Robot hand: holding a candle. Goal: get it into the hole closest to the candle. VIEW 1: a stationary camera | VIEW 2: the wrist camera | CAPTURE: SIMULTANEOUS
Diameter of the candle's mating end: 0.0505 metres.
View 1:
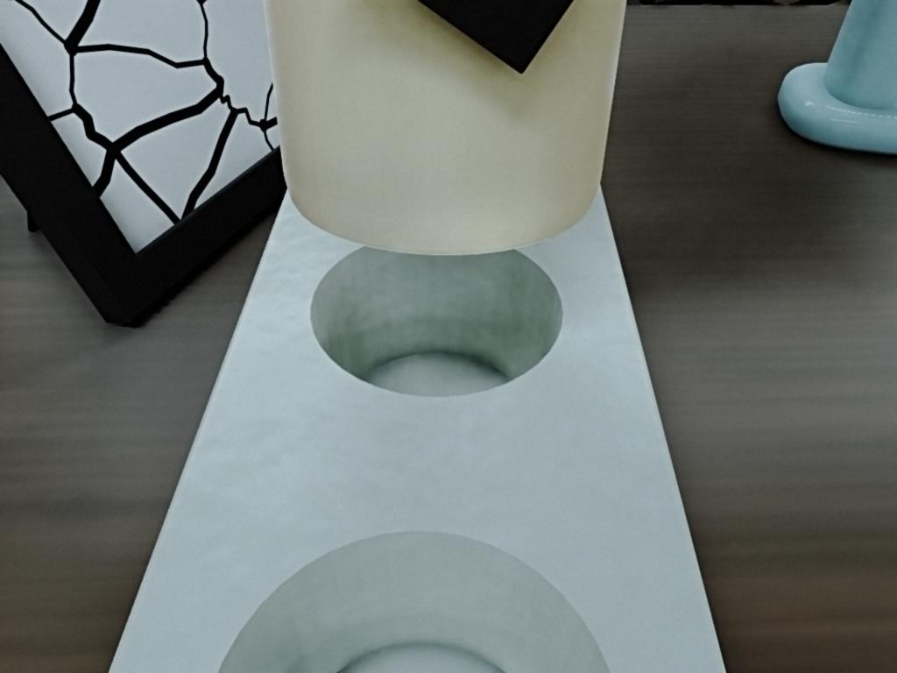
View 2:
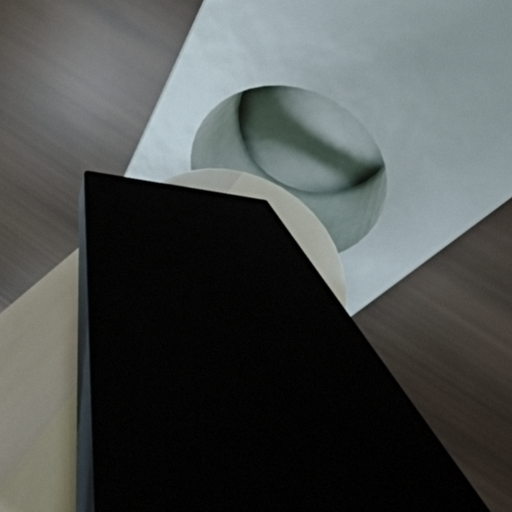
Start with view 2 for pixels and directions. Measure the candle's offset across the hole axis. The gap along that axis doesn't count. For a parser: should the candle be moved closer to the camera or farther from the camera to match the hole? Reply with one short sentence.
It should be moved closer to the camera.
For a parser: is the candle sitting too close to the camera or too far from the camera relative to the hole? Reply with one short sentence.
It is too far from the camera.
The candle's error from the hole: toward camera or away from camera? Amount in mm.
Away from camera, 7.7 mm.
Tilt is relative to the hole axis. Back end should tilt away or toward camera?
away
